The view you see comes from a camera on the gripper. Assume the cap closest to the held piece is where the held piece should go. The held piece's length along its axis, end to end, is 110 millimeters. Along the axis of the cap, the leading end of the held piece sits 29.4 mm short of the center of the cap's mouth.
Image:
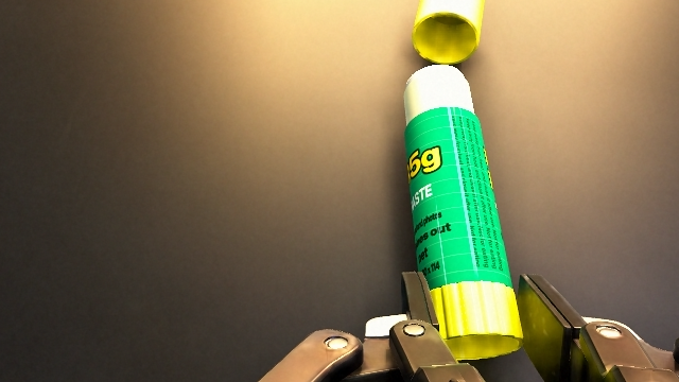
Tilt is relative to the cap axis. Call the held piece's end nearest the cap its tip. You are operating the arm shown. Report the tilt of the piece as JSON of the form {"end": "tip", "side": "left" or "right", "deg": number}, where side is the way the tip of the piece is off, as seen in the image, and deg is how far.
{"end": "tip", "side": "left", "deg": 15}
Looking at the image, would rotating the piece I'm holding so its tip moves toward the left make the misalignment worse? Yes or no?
Yes
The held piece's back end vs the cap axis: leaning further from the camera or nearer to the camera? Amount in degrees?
1° further
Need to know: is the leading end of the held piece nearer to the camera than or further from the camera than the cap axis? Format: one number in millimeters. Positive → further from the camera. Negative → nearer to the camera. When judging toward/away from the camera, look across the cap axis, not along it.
-0.9
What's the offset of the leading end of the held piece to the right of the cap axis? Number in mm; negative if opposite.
-0.4
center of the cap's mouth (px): (444, 39)
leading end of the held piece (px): (434, 85)
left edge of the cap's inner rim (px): (414, 35)
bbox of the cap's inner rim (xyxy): [414, 14, 476, 63]
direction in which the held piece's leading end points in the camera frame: [-0.01, -0.85, 0.53]
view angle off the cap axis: 41°
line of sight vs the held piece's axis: 48°
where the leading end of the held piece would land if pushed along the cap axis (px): (444, 38)
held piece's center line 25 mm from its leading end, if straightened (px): (426, 130)
